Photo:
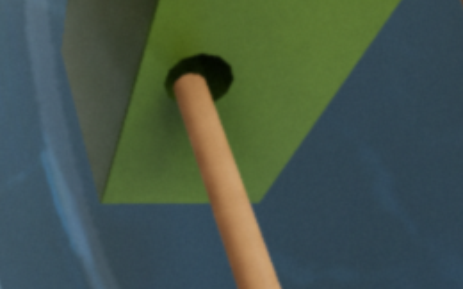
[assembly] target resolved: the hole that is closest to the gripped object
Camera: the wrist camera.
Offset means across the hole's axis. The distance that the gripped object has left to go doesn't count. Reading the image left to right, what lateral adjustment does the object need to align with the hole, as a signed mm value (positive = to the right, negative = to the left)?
+1.7 mm

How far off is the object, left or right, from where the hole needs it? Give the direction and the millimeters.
1.7 mm left

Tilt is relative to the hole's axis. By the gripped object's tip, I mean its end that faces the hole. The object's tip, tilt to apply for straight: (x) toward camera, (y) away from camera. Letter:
y

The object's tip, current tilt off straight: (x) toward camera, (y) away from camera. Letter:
x

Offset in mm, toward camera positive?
2.8 mm
